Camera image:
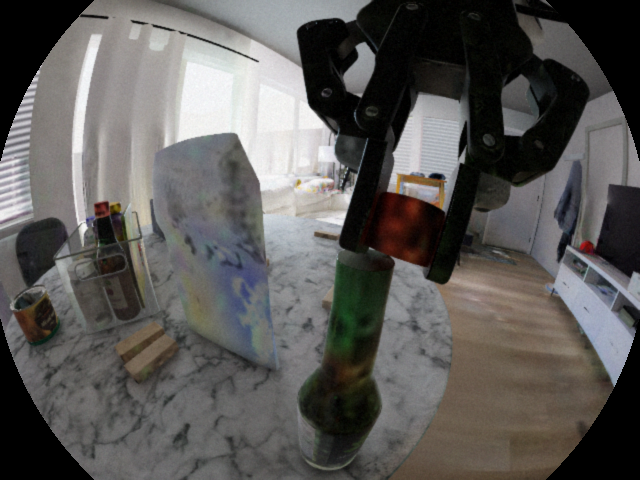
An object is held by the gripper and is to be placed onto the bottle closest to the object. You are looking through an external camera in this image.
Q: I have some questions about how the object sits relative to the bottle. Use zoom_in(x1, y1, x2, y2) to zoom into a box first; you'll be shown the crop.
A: zoom_in(300, 150, 530, 380)
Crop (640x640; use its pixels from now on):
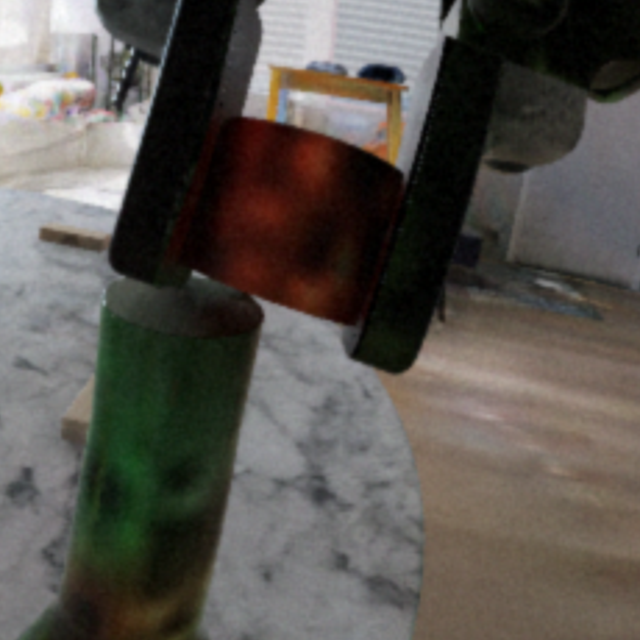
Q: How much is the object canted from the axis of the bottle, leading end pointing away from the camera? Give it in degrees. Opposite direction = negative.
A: -15
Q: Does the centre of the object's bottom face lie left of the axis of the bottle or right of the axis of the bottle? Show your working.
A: Leading end at [271, 292], bottle at [183, 301]
Gap along the axis ≈ 3.9 mm
Pushed straight on, it lands at [265, 321]
Its miss has a component of 84.6 px right
Scale that way ≈ 7.84 px/mm
Offset = 84.6 / 7.84 = 10.8 mm
Answer: Right
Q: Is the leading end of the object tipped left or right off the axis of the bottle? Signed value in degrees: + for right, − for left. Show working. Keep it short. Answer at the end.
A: Leading end at [271, 292]
10 mm back along its center line: [297, 214]
If it were straight, that would be at [284, 213]
The difference has a component of 14.5 px right
At about 8.21 px/mm, that's 14.5 / 8.21 = 1.8 mm
Its top leans asin(1.8 / 10) = 10° that way, so its leading end points left
Answer: -10
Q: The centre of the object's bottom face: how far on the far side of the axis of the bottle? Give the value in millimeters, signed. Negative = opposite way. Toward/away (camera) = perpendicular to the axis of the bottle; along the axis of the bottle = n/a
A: -2.2
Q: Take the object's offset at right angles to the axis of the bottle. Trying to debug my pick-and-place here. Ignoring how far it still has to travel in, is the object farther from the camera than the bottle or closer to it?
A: Closer
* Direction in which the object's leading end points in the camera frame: [-0.29, 0.95, 0.13]
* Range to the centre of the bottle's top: 8.2 cm
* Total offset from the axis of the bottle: 11.0 mm
